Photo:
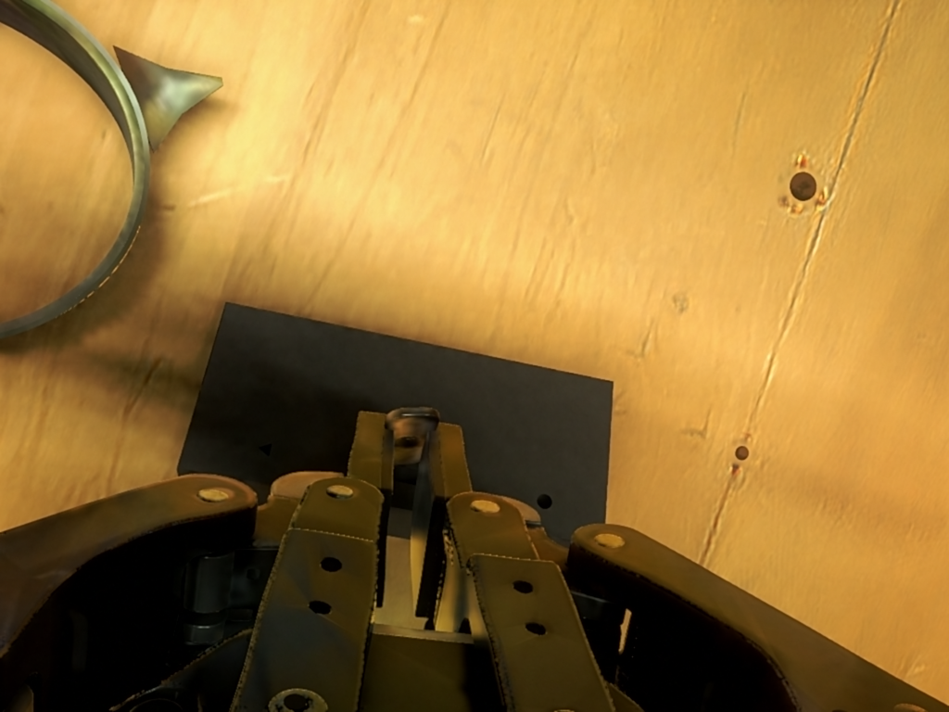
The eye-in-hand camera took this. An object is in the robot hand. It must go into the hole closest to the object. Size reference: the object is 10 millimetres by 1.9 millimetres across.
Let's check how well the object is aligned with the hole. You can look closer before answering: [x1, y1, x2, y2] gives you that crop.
[320, 370, 460, 510]
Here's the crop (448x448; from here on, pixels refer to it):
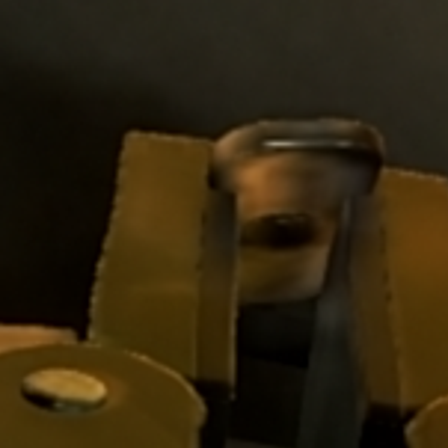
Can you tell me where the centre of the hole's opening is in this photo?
(282, 338)
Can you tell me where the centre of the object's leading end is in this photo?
(255, 291)
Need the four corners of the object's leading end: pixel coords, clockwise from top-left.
(188, 280), (319, 275), (321, 302), (190, 307)
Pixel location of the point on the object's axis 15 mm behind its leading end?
(284, 204)
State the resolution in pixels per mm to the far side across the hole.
14.2
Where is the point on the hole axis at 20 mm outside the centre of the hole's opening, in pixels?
(326, 228)
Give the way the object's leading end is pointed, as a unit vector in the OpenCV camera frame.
[-0.19, 0.45, 0.87]
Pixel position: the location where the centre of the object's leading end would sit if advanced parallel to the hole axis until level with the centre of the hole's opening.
(242, 326)
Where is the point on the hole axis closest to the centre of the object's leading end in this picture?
(296, 304)
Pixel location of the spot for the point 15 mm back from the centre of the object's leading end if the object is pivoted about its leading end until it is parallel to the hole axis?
(286, 204)
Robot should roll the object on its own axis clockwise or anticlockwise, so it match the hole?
clockwise
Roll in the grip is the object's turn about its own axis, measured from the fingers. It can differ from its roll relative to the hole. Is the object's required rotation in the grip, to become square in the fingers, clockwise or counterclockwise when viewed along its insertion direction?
Clockwise
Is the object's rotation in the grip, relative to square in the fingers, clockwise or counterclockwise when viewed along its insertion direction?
Counterclockwise
